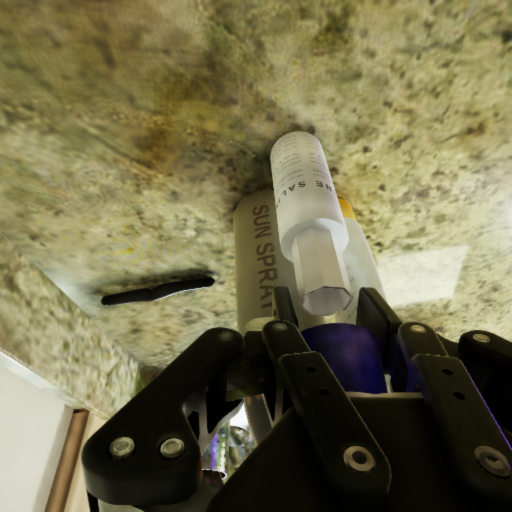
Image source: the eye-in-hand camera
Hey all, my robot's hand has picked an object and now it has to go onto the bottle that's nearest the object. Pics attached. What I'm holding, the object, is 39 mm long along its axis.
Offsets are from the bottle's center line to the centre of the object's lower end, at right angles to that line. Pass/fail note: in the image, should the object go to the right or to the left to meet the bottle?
To the right

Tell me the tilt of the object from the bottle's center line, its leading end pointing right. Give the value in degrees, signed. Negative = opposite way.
+3

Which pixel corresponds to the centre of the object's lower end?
[332, 344]

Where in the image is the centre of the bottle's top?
[326, 301]

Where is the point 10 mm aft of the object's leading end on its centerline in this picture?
[335, 367]

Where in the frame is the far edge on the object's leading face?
[336, 363]

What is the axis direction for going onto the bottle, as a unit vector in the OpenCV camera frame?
[-0.04, -0.74, 0.67]

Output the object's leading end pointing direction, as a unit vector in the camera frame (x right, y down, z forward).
[0.01, -0.75, 0.66]

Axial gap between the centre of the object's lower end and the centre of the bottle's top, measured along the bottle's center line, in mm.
20.6 mm

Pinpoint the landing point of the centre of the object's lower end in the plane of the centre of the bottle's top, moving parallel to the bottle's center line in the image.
[323, 302]
